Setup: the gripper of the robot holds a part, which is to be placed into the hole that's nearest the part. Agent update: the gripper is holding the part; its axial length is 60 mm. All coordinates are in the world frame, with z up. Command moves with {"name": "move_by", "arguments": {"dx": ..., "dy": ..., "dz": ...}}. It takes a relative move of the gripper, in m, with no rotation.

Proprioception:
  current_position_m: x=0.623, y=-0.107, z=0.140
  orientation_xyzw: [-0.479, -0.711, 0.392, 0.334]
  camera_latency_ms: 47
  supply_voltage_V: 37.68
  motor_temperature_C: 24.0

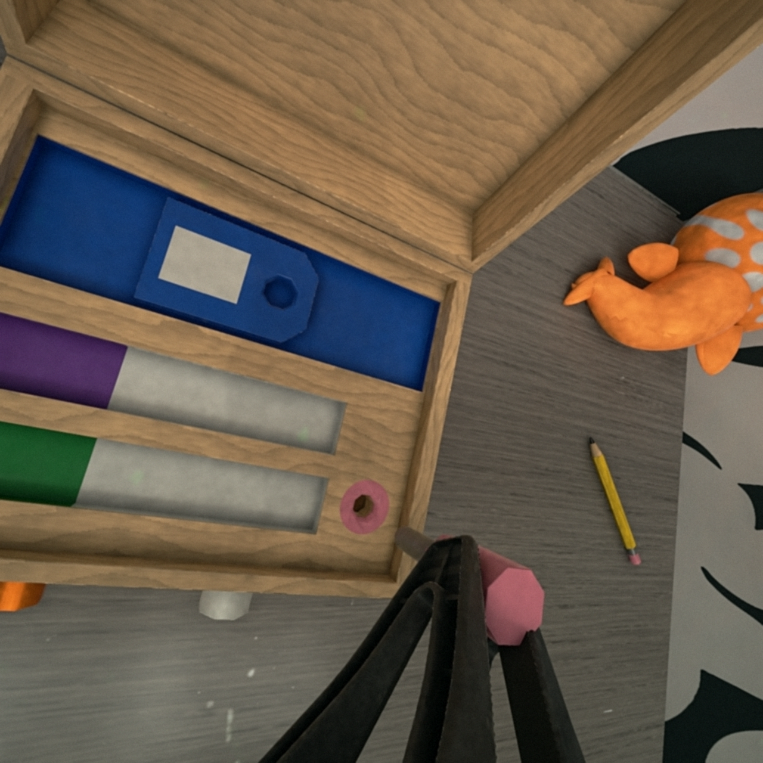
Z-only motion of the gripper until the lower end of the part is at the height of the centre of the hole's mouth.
{"name": "move_by", "arguments": {"dx": 0.000, "dy": 0.000, "dz": -0.026}}
